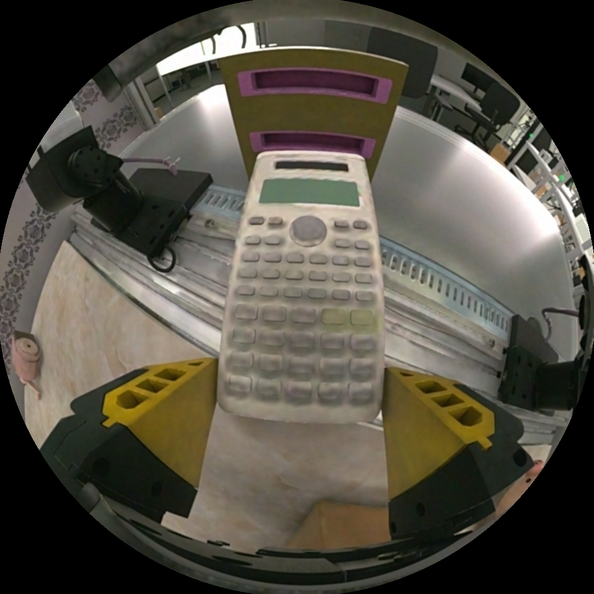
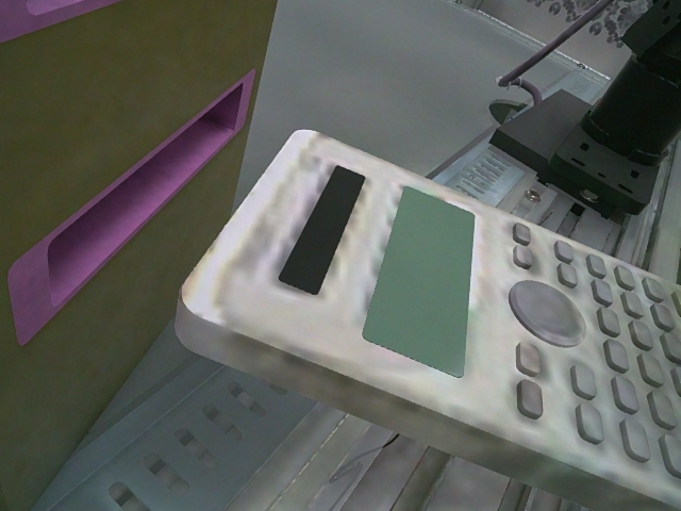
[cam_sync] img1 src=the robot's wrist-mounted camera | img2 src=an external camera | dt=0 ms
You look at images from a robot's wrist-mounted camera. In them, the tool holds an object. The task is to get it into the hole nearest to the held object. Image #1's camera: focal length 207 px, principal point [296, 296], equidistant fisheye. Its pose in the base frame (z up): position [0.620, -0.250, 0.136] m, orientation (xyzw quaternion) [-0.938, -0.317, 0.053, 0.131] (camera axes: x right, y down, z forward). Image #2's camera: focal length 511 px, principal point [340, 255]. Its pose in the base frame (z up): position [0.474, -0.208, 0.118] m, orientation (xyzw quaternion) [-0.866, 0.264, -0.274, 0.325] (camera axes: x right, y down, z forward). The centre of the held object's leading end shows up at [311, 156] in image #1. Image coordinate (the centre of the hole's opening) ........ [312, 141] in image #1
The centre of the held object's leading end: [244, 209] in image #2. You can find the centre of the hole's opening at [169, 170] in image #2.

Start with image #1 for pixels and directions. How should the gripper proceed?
It's lined up and straight, so push it straight in.
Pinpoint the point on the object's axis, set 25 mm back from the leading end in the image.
[310, 175]
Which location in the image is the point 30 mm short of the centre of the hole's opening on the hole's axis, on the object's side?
[311, 161]
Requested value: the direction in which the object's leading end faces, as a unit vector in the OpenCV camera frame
[0.06, -0.96, 0.28]
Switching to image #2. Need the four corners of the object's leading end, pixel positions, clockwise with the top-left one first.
[295, 125], [286, 158], [167, 332], [172, 293]
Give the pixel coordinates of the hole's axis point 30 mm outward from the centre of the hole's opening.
[281, 218]
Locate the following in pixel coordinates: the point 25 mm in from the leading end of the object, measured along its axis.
[337, 247]
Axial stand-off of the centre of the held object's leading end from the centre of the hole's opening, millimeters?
20.5 mm
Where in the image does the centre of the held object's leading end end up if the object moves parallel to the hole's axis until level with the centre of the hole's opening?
[168, 176]
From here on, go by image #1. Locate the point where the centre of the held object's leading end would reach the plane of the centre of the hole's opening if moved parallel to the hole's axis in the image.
[311, 143]
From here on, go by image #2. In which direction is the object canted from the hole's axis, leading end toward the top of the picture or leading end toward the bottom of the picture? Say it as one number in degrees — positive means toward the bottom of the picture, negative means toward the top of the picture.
1
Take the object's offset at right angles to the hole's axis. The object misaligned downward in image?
Yes
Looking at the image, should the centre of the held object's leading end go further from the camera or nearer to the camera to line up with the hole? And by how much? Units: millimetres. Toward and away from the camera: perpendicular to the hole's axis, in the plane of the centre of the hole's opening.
0.8 mm nearer
